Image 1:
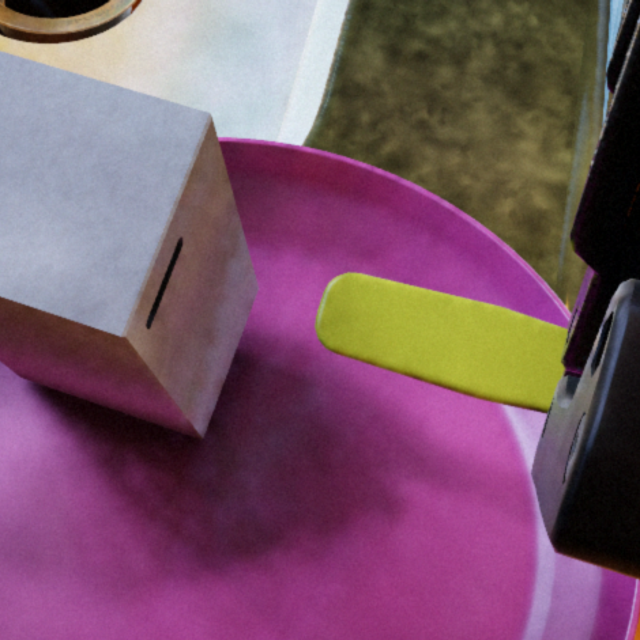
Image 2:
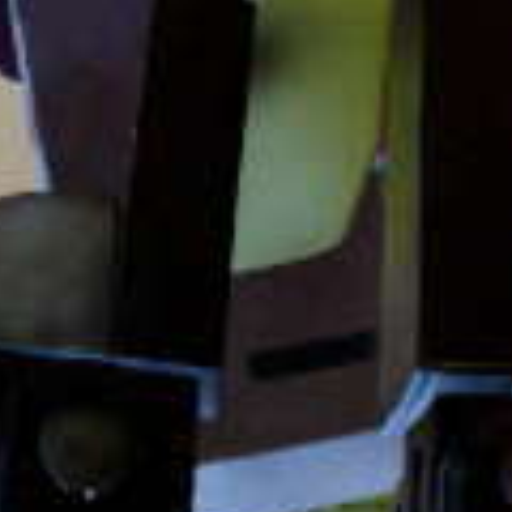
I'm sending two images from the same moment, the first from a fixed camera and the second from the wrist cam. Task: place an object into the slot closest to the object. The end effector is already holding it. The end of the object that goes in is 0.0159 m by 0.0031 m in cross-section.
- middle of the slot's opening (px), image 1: (164,282)
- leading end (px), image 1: (319,305)
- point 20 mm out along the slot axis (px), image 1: (277,319)
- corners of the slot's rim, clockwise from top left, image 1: (180,234), (183,242), (149,331), (145,325)
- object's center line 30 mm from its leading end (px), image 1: (493,354)
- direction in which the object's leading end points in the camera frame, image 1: [-0.95, -0.28, 0.16]
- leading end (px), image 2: (274,253)
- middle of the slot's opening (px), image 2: (318,355)
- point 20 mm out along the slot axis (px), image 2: (337,304)
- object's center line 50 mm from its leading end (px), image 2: (311,47)
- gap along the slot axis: 25.2 mm
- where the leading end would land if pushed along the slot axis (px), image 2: (258,323)
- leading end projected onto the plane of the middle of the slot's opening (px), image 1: (181,261)

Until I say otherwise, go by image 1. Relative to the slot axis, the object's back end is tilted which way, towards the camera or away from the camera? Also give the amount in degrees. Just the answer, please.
0°

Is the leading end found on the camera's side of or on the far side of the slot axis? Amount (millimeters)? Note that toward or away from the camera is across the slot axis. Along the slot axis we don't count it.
far side, 6.6 mm

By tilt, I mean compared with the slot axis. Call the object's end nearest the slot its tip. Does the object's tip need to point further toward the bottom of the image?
No

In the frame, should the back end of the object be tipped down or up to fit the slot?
down
